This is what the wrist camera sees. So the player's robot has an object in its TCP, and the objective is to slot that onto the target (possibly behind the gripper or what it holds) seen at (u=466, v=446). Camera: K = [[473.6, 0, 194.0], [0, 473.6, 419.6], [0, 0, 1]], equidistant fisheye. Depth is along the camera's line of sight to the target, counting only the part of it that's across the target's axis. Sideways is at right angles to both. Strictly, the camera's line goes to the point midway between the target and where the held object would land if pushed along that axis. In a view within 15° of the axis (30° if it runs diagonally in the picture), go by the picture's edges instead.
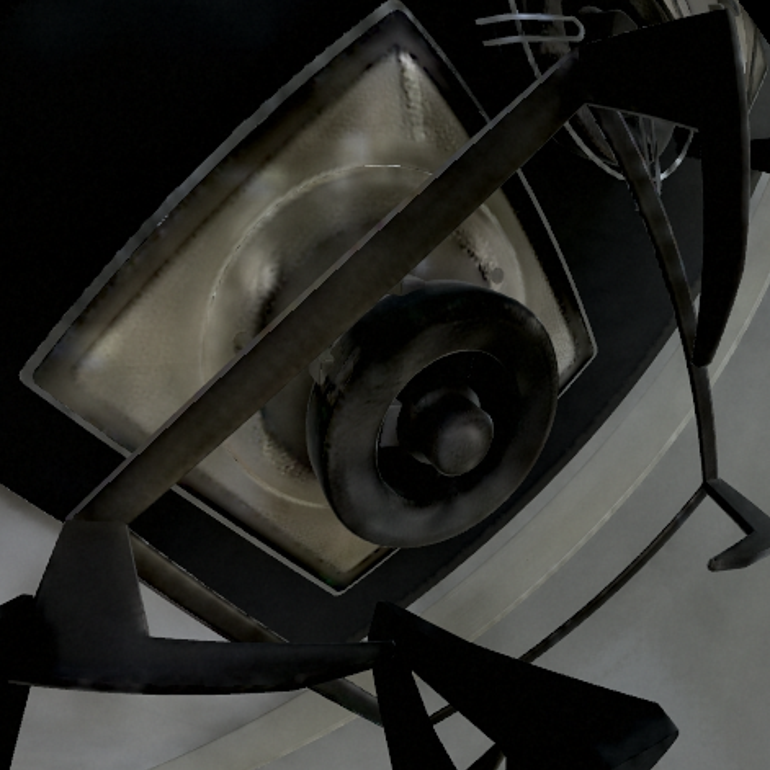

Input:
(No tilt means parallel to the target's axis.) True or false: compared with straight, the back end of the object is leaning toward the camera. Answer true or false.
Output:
true
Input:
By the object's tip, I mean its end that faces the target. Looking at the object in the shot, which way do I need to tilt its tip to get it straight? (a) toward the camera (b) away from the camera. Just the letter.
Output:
a
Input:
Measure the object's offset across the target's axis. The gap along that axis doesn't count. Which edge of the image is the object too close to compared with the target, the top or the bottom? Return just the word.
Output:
bottom
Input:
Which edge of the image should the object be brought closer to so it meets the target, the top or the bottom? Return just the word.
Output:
top
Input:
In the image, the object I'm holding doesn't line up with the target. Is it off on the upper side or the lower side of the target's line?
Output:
lower
